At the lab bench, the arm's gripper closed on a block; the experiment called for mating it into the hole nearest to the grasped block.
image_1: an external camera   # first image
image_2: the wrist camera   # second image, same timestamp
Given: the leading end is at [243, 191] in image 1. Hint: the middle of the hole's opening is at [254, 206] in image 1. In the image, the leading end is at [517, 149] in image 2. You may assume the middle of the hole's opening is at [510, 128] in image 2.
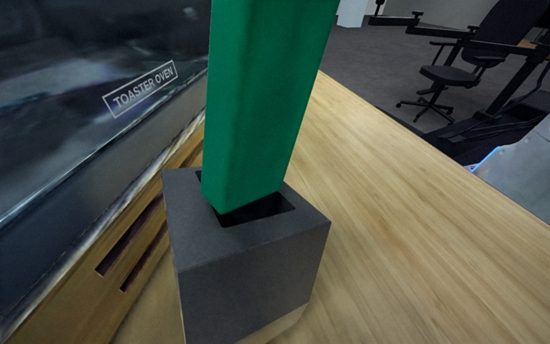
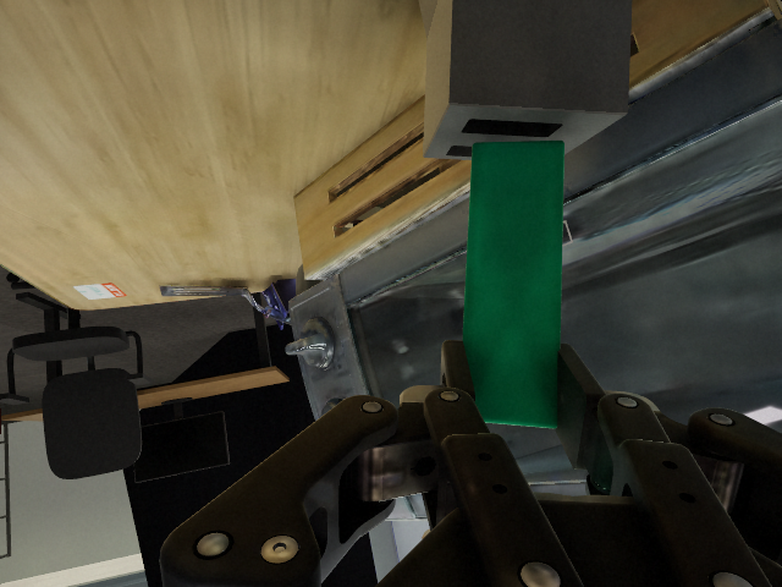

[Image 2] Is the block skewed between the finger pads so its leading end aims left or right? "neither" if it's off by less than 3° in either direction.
neither
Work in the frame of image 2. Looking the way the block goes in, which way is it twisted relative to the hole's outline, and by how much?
Counterclockwise, 16°
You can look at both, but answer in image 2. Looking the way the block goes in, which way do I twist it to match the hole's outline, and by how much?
Clockwise, 16°
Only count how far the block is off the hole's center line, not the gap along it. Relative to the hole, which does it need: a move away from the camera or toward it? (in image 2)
toward
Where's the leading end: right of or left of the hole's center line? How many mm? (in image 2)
2.5 mm right
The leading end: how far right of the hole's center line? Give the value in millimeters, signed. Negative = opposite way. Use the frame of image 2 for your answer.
2.5
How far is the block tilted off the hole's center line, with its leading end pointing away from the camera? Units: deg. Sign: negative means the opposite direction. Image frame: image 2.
10
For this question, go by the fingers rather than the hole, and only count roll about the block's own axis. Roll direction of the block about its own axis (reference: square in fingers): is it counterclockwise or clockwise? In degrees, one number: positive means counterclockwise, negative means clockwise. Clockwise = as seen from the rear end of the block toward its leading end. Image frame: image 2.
11
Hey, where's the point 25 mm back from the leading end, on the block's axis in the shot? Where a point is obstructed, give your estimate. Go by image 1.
[255, 131]
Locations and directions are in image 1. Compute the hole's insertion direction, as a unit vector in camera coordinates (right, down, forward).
[-0.11, 0.90, 0.42]
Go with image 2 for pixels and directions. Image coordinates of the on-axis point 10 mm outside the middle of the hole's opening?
[509, 158]
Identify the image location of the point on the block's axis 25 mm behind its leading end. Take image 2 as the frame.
[514, 220]
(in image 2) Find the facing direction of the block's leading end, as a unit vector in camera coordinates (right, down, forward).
[0.07, -0.98, 0.16]
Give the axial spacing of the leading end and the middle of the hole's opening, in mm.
5.7
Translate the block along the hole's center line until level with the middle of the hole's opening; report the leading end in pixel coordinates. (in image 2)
[517, 132]
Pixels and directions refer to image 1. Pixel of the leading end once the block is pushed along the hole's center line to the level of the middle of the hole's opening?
[242, 203]
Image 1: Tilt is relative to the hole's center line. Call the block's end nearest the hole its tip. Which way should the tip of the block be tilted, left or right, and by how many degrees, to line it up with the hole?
Right, 7 degrees
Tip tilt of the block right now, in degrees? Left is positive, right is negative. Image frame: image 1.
+7°
